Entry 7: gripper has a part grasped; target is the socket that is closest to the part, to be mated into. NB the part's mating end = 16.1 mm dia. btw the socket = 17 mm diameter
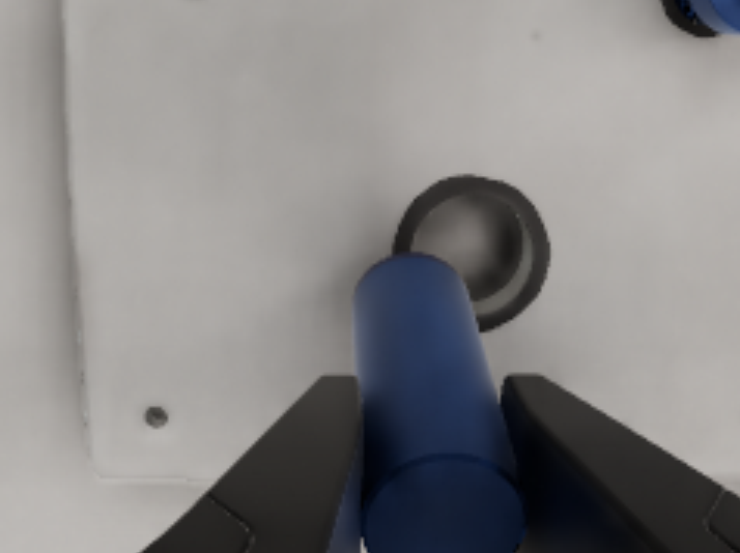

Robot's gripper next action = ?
Tilt the part's rear end 11° up in the image, pivoting on its leading end. Shift the part 9 mm right and 7 mm up in the image. Then guide it straight in.
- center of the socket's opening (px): (472, 255)
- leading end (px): (410, 305)
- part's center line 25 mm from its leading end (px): (425, 395)
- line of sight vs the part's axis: 25°
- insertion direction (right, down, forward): [0.01, -0.32, 0.95]
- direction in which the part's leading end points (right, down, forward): [0.01, -0.49, 0.87]
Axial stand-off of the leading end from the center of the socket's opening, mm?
Unclear from nearly end-on: about 0 to 12 mm. A look from the side would settle it.
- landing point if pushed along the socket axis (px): (409, 301)
